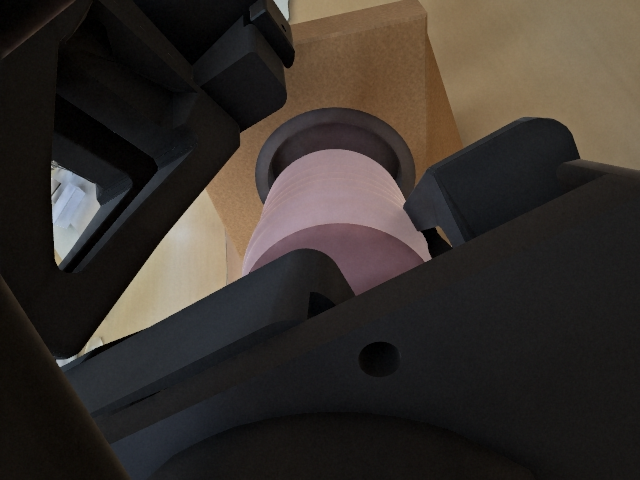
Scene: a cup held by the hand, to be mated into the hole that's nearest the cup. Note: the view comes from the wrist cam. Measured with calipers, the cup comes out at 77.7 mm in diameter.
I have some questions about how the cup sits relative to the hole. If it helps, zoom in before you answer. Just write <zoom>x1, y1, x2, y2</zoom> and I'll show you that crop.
<zoom>170, 80, 530, 440</zoom>
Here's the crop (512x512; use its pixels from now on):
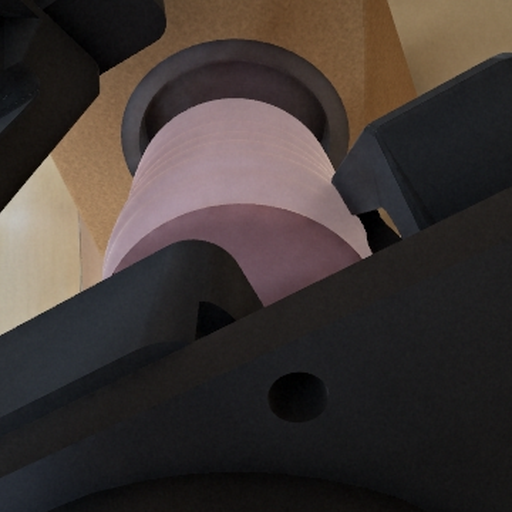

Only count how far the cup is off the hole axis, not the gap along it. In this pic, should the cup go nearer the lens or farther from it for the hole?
Nearer

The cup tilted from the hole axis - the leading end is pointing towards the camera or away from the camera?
Away

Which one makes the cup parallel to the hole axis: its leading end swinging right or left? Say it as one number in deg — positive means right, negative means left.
0
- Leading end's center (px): (233, 199)
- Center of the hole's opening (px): (233, 149)
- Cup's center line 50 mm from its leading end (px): (232, 249)
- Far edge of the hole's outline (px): (232, 219)
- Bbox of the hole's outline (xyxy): [139, 58, 330, 219]
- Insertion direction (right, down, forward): [0.04, -0.69, 0.73]
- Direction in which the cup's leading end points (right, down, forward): [0.04, -0.36, 0.93]
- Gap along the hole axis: 22.0 mm
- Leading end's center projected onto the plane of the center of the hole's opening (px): (234, 165)
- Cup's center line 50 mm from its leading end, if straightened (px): (231, 299)
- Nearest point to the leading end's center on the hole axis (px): (233, 182)
